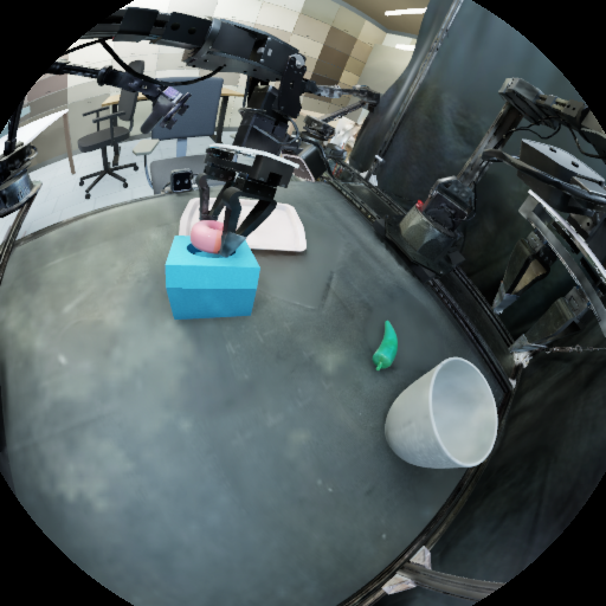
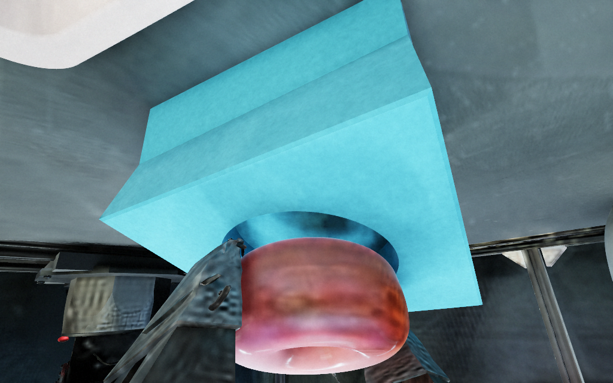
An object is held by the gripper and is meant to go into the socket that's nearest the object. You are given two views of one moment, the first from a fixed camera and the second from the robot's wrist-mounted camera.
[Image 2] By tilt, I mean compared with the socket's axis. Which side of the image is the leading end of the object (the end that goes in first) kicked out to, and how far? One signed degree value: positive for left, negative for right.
6°
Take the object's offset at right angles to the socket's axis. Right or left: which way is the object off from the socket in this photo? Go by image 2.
It's off to the right.
